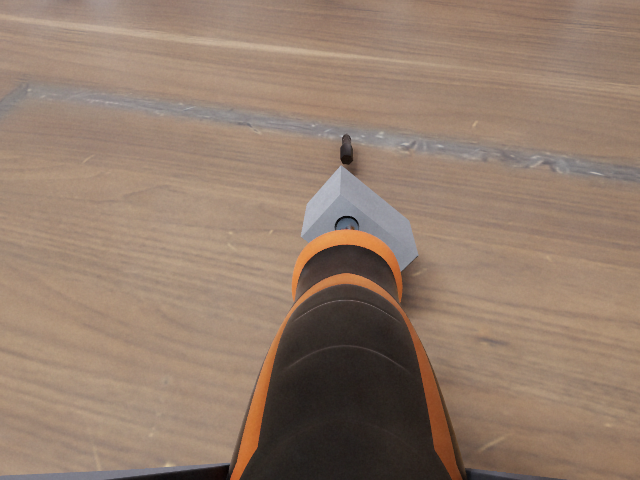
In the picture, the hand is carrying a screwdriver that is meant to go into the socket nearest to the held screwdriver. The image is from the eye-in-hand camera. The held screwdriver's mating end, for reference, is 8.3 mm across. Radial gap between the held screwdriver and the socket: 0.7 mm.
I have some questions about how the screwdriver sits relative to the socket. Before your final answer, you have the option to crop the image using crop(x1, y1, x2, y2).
crop(290, 190, 390, 290)
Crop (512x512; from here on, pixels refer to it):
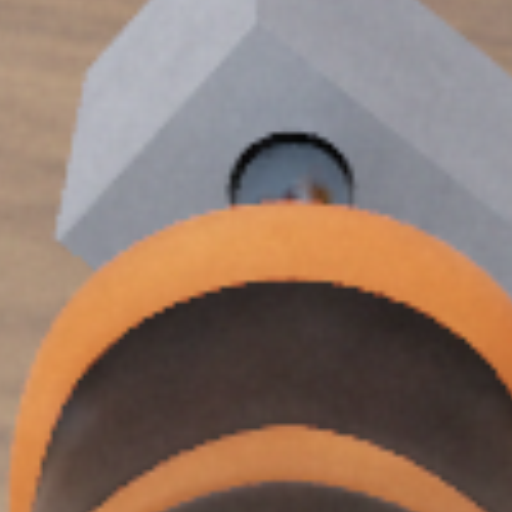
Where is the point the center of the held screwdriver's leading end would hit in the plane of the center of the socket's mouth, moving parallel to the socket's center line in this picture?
x=292, y=188
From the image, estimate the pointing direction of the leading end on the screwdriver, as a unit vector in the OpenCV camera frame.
[0.05, -0.33, 0.94]
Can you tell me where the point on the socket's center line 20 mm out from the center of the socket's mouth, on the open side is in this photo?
x=290, y=307
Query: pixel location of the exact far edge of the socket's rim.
x=291, y=248
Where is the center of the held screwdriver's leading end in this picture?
x=292, y=194
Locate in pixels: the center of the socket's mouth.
x=291, y=190
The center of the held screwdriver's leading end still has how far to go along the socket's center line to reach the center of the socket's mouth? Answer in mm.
1.1 mm
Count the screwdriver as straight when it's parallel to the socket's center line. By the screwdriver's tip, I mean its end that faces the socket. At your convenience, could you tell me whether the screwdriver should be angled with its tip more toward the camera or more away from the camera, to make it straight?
Toward
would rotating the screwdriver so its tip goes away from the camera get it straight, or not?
no
